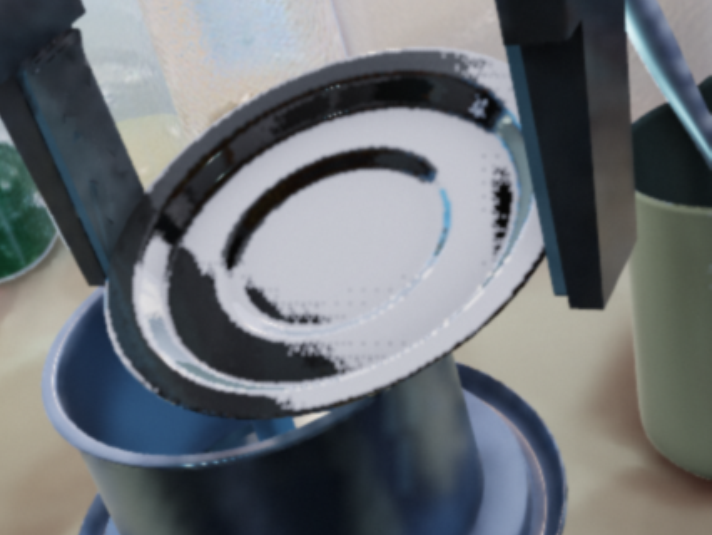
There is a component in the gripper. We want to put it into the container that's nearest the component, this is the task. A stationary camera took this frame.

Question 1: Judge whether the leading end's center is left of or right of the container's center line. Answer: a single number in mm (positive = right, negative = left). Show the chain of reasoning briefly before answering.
Leading end at x=337, y=248, container at x=235, y=319
Gap along the axis ≈ 12.2 mm
Pushed straight in, it lands at x=355, y=311
Its miss has a component of 116.7 px right
Scale that way ≈ 6.14 px/mm
Offset = 116.7 / 6.14 = 19.0 mm
Final answer: +19.0
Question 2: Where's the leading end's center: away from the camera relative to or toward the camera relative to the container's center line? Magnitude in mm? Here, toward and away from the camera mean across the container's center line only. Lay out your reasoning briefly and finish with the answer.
Leading end at x=337, y=248, container at x=235, y=319
Gap along the axis ≈ 12.2 mm
Pushed straight in, it lands at x=355, y=311
Its miss has a component of 29.8 px toward the camera
Scale that way ≈ 3.38 px/mm
Offset = 29.8 / 3.38 = 8.8 mm
Final answer: 8.8 mm toward
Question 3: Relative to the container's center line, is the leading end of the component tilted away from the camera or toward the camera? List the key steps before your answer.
If it were straight, the component would be seen about 59° from end-on
It's seen about 49° from end-on
Its rear end leans 59 - 49 = 10° toward the camera, so its leading end points away from the camera
Final answer: away
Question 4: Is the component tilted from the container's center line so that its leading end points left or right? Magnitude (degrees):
9° right
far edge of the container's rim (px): x=212, y=229
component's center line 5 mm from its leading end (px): x=325, y=226
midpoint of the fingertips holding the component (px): x=330, y=259
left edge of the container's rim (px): x=54, y=380
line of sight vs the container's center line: 57°
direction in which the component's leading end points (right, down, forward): [0.44, 0.59, 0.67]
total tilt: 14°
